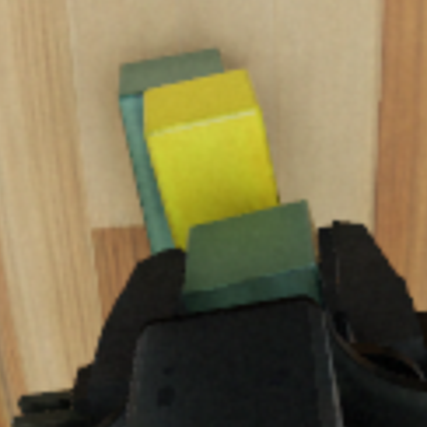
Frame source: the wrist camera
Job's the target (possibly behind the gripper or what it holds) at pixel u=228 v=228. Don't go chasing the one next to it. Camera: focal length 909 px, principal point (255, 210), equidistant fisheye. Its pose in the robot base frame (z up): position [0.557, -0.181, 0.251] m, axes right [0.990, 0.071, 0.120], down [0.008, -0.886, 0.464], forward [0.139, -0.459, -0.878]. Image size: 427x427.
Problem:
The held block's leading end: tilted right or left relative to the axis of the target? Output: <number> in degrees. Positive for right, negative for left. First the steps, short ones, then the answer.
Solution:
Leading end at (262, 263)
10 mm back along its center line: (262, 285)
If it were straight, that would be at (267, 285)
The difference has a component of 4.6 px left
At about 4.31 px/mm, that's 4.6 / 4.31 = 1.1 mm
Its rear end leans asin(1.1 / 10) = 6° that way, so its leading end points right
Answer: 6

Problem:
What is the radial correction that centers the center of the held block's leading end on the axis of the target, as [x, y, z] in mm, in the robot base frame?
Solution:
[-7.8, 4.9, 0.0]

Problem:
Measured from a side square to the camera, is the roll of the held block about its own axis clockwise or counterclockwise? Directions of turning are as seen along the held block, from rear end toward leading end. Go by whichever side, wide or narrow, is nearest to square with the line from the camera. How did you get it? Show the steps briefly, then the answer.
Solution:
Across its leading end, its midline runs from (203, 276) to (321, 249)
Square to the camera, that would run from (201, 265) to (322, 260)
So it's rolled about 13° counterclockwise
Answer: counterclockwise

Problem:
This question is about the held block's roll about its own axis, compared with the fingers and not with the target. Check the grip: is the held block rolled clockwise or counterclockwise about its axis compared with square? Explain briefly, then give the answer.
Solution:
Across its leading end, its midline runs from (203, 276) to (321, 249)
Square in the fingers, that would run from (202, 272) to (321, 252)
So it's rolled about 4° counterclockwise
Answer: counterclockwise

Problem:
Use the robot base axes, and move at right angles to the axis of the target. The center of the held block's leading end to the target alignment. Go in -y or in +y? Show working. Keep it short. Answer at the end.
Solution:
Move right ≈ -6.3 mm, along [0.97, 0.25, 0.00]
Move away from the camera ≈ -6.7 mm, along [0.25, -0.97, 0.00]
y: -6.3 × 0.25 + -6.7 × -0.97 = 4.9 mm
Answer: +y

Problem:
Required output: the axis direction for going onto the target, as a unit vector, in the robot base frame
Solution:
[0.00, 0.00, -1.00]

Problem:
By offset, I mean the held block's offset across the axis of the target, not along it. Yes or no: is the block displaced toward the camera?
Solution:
No

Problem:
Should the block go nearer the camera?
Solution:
Yes

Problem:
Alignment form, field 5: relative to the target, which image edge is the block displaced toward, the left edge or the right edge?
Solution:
Right edge

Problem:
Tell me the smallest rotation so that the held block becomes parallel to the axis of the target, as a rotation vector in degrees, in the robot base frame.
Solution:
[-1, 6, 0]

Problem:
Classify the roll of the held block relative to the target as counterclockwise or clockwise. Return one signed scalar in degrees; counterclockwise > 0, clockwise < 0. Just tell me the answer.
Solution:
3

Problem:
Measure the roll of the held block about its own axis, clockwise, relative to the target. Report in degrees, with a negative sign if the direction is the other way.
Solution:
-3

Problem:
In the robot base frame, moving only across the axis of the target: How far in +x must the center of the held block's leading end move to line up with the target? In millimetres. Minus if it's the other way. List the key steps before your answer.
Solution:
Move right ≈ -6.3 mm, along [0.97, 0.25, 0.00]
Move away from the camera ≈ -6.7 mm, along [0.25, -0.97, 0.00]
x: -6.3 × 0.97 + -6.7 × 0.25 = -7.8 mm
Answer: -7.8

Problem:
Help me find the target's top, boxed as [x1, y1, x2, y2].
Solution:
[142, 105, 303, 337]

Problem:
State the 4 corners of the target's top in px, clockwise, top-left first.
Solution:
(142, 132), (261, 105), (303, 313), (199, 337)

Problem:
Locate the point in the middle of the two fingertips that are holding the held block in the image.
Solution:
(260, 278)

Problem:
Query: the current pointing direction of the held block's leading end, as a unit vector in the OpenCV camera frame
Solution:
[-0.01, -0.47, 0.88]

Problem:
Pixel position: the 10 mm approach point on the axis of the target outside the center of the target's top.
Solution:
(231, 249)

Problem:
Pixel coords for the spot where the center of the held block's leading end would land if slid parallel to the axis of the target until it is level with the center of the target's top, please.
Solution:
(257, 246)

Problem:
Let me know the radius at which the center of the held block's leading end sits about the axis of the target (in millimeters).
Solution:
9.2 mm
